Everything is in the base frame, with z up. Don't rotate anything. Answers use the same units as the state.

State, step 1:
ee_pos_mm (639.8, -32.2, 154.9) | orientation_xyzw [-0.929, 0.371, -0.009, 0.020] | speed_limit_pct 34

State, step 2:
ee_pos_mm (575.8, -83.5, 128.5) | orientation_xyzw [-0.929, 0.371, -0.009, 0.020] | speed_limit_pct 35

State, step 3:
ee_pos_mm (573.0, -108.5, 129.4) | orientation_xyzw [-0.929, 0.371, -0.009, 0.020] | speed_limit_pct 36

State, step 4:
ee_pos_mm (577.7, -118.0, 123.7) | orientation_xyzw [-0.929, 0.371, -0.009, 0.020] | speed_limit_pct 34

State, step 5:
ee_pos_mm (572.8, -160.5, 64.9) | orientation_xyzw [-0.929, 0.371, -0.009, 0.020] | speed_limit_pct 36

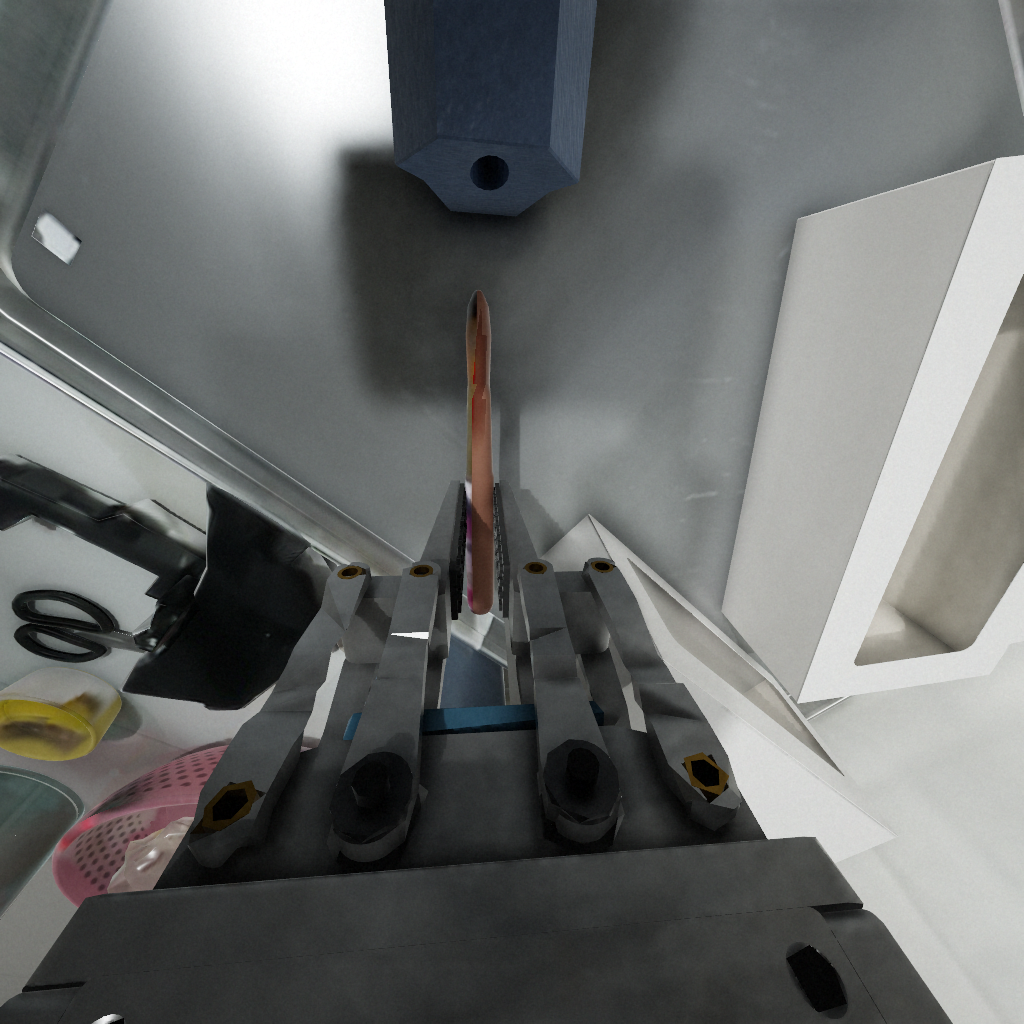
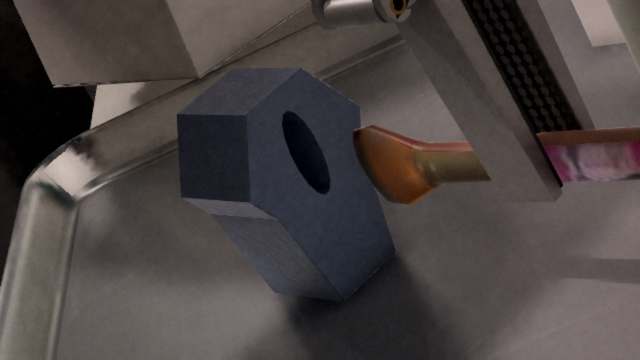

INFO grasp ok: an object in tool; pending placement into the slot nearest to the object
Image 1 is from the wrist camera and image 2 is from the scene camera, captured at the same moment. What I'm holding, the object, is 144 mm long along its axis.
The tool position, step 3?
(573.0, -108.5, 129.4)

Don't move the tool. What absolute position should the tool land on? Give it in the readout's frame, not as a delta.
(572.8, -160.5, 64.9)
